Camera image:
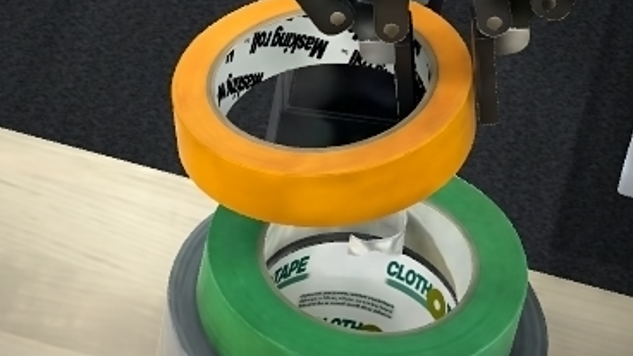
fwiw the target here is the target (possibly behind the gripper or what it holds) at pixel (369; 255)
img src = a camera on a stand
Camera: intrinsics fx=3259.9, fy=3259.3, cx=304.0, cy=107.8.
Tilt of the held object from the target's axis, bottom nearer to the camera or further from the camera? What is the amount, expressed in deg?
nearer, 1°
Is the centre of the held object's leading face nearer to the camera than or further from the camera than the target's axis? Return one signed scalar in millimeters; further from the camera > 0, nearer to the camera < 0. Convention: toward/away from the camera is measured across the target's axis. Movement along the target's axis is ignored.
22.7
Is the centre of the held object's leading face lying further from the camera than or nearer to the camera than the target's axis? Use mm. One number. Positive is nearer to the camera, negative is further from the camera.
-22.7
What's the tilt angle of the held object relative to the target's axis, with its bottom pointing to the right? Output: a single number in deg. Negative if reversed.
13
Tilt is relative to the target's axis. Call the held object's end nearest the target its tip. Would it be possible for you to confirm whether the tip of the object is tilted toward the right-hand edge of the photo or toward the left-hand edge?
It is tilted toward the right-hand edge.
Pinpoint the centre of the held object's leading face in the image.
(326, 130)
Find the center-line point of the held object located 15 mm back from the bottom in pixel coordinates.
(323, 97)
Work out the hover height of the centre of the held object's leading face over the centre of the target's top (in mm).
33.8 mm
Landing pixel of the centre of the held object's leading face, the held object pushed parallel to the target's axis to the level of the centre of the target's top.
(312, 199)
